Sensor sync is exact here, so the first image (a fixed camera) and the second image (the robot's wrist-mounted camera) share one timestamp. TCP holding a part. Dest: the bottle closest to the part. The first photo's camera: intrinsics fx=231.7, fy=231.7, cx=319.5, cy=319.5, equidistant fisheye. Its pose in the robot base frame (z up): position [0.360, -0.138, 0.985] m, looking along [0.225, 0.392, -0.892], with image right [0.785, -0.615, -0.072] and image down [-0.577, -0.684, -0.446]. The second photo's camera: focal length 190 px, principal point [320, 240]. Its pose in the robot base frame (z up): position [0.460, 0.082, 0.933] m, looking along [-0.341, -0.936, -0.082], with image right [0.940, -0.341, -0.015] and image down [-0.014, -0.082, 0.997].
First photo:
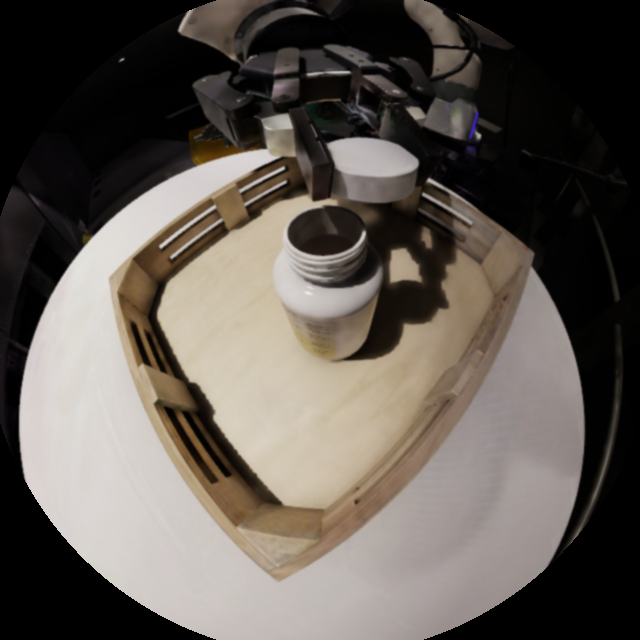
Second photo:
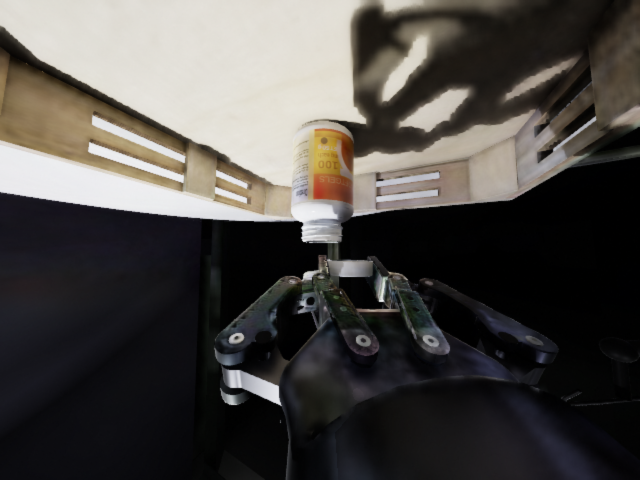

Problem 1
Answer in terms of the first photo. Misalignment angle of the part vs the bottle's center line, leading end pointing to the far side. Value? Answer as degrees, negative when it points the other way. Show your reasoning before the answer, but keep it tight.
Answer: Leading end at [367, 176]
10 mm back along its center line: [368, 156]
If it were straight, that would be at [368, 156]
The difference has a component of 0.1 px to the near side
At about 0.95 px/mm, that's 0.1 / 0.95 = 0.1 mm
Its rear end leans asin(0.1 / 10) = 1° that way, so its leading end points to the far side
Final answer: 1
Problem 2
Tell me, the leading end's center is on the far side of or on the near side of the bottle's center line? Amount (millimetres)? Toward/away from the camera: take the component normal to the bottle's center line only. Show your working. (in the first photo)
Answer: The first photo: leading end at [367, 176], bottle at [324, 228]
The second photo: leading end at [348, 260], bottle at [321, 241]
Let g be the gap along the axis, d the offset away from the first photo's camera, and s the offset to the right in the first photo
s ≈ 17.4 mm
In the first photo it looks 21.6 mm out along the axis: 0.76 g + 0.65 d - 0.08 s = 21.6
In the second photo it looks 15.5 mm out along the axis: 1.0 g - 0.07 d + 0.03 s = 15.5
Solving: g = 16.1 mm, d = 16.5 mm
Final answer: Far side, 16.5 mm
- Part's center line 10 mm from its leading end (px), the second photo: [348, 272]
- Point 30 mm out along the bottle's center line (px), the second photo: [321, 275]
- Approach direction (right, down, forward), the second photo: [0.01, -1.00, 0.08]
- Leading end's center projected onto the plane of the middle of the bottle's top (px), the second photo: [348, 241]
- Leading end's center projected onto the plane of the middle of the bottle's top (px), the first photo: [365, 206]
